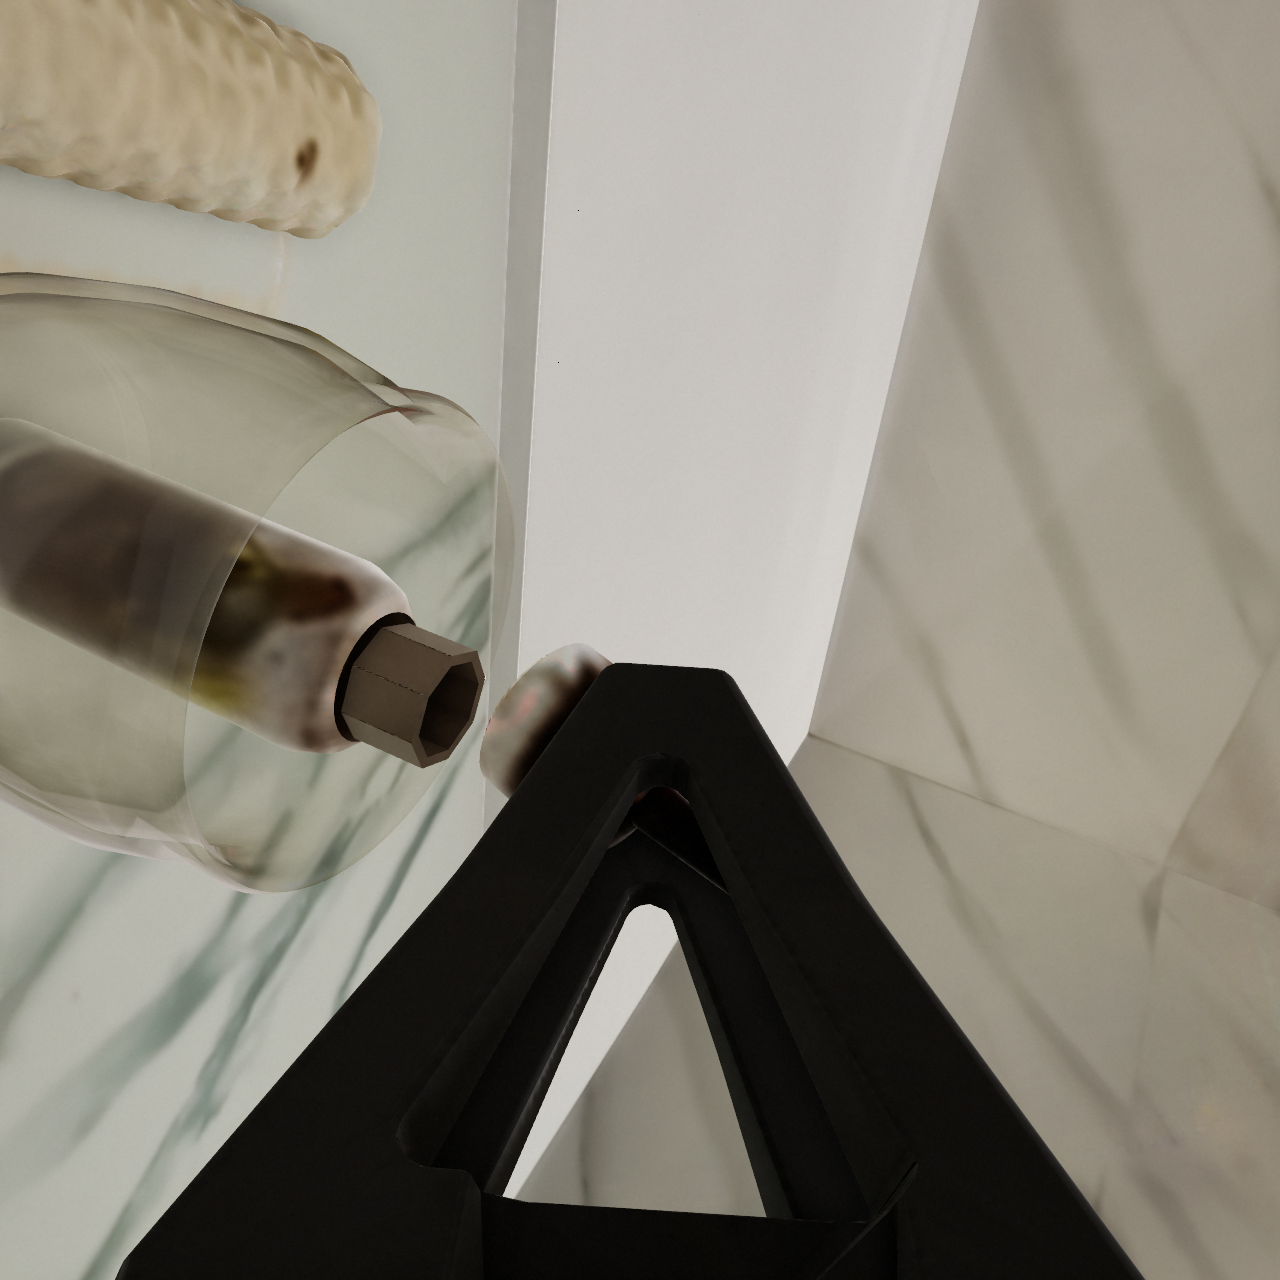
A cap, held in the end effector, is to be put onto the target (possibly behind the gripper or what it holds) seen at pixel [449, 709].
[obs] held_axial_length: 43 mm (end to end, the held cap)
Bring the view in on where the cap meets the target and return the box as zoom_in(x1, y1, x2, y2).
zoom_in(240, 390, 850, 1000)
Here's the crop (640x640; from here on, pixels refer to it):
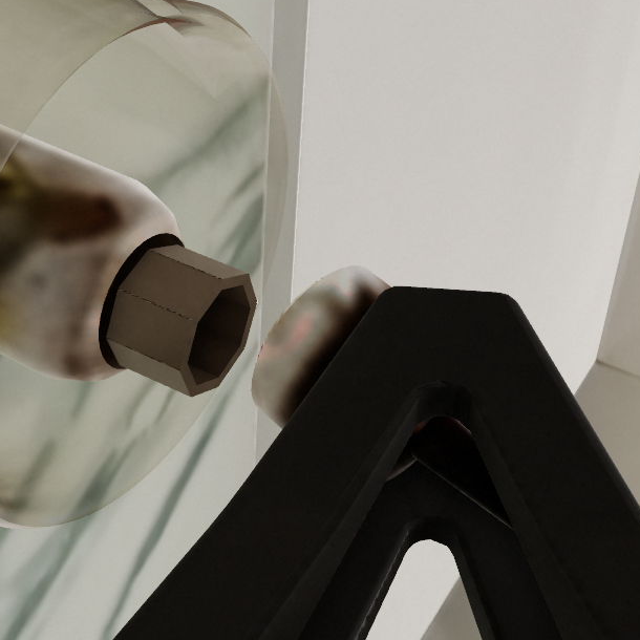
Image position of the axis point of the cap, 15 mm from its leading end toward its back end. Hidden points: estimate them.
(403, 411)
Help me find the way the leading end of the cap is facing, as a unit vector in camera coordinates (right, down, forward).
[-0.73, -0.54, 0.42]
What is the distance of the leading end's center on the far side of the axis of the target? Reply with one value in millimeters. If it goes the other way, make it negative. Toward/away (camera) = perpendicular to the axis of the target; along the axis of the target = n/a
0.5
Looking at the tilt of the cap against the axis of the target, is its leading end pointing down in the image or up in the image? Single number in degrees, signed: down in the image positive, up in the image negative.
-15
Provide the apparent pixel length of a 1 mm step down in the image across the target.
8.6
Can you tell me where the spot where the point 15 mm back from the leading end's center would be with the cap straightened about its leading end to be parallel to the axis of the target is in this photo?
(424, 382)
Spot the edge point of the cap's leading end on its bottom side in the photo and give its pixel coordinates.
(256, 405)
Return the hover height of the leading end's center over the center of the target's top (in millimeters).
10.1
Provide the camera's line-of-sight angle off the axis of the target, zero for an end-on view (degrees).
64
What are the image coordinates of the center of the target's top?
(220, 334)
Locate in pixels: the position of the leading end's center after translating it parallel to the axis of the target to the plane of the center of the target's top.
(235, 304)
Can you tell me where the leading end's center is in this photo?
(309, 334)
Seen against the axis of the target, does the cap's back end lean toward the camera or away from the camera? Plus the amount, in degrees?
6° toward
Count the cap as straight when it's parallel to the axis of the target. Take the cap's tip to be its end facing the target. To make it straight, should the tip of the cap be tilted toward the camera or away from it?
The tip should be tilted 6° toward the camera.
